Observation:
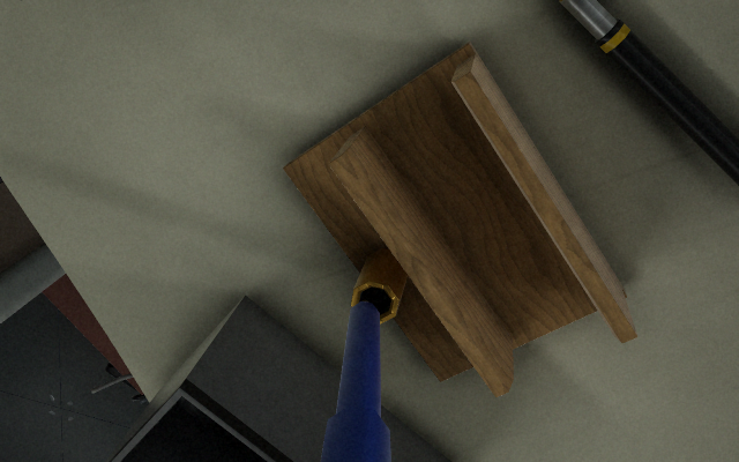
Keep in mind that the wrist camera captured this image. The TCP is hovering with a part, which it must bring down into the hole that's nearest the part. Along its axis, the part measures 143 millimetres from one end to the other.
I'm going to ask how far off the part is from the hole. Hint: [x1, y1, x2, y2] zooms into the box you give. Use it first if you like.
[330, 260, 450, 380]
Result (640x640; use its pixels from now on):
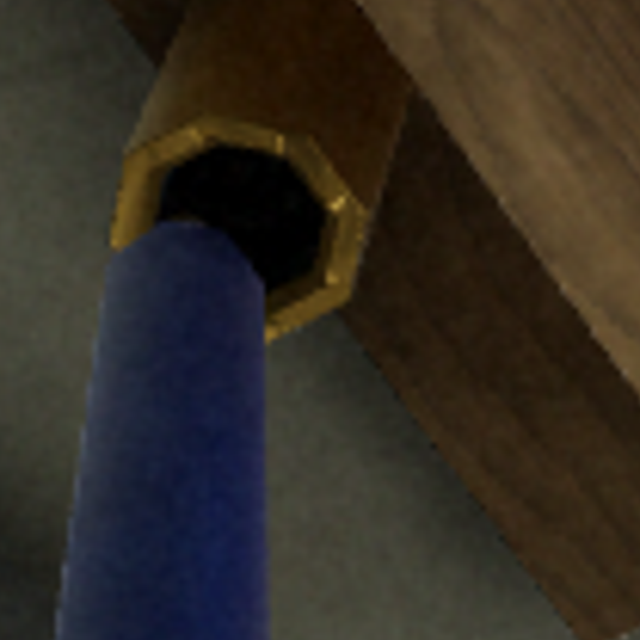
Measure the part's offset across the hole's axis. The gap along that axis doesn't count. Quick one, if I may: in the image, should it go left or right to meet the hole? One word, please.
right
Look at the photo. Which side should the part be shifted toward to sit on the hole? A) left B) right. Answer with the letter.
B
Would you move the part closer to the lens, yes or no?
Yes
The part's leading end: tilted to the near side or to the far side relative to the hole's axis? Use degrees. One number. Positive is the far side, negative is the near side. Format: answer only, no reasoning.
+16
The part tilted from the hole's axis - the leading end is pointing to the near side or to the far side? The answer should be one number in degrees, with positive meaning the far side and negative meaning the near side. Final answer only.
+16
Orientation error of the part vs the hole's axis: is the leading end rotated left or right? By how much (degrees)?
left, 5°
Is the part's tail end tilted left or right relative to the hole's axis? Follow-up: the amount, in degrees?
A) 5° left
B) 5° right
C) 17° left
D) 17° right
B
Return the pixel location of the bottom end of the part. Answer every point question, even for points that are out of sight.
(185, 233)
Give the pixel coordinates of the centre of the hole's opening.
(236, 229)
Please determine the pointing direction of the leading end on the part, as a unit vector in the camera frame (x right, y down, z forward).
[0.01, -0.18, 0.98]
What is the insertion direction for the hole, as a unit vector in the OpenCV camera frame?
[0.18, -0.40, 0.90]
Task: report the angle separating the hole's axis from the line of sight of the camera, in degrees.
32°
